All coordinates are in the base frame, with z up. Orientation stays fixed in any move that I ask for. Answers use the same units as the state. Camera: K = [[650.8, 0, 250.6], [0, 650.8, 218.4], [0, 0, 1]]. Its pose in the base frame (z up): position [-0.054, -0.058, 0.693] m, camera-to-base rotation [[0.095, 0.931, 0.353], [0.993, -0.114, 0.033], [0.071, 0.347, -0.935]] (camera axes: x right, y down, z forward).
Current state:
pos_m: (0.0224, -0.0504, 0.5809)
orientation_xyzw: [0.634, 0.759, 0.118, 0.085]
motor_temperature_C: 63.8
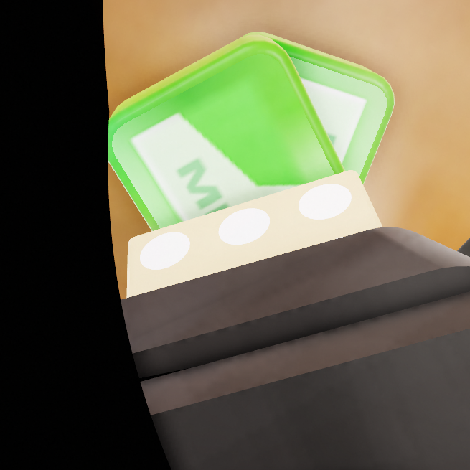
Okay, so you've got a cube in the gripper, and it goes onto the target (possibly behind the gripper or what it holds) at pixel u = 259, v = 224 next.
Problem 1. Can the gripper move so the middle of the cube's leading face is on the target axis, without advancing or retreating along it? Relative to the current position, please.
(-0.0117, -0.0006, 0.0000)

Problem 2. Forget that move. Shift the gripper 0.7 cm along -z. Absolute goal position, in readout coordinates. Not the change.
(0.0224, -0.0504, 0.5739)
